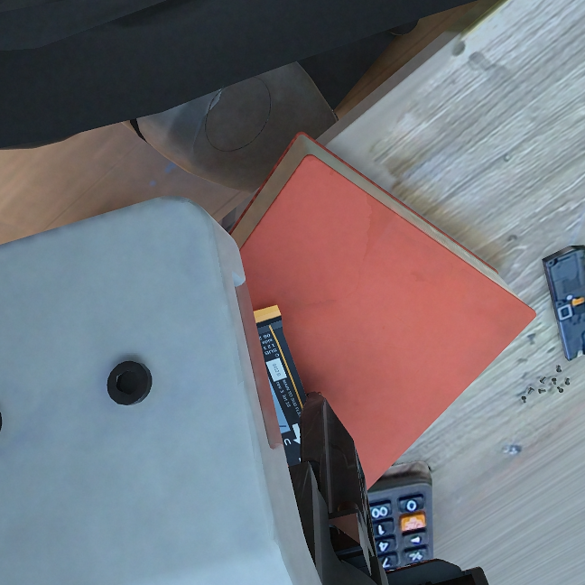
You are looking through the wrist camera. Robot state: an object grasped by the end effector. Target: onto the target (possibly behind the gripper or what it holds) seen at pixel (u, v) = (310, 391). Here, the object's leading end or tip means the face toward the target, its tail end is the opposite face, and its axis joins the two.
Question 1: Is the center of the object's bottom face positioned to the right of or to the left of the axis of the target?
Left
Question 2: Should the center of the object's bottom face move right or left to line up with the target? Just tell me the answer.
Right
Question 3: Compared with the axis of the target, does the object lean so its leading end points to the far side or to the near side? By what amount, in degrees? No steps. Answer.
0°
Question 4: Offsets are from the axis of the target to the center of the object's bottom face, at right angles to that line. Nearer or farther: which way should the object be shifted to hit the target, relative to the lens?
Farther
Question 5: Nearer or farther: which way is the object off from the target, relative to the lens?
Nearer
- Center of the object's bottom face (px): (285, 400)
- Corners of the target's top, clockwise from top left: (308, 151), (542, 312), (311, 549), (85, 467)
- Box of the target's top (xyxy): [85, 151, 542, 549]
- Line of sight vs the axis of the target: 41°
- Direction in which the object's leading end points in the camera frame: [-0.10, -0.41, 0.90]
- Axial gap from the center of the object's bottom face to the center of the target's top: 4.3 mm
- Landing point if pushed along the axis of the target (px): (285, 392)
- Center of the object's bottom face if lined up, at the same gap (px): (311, 398)
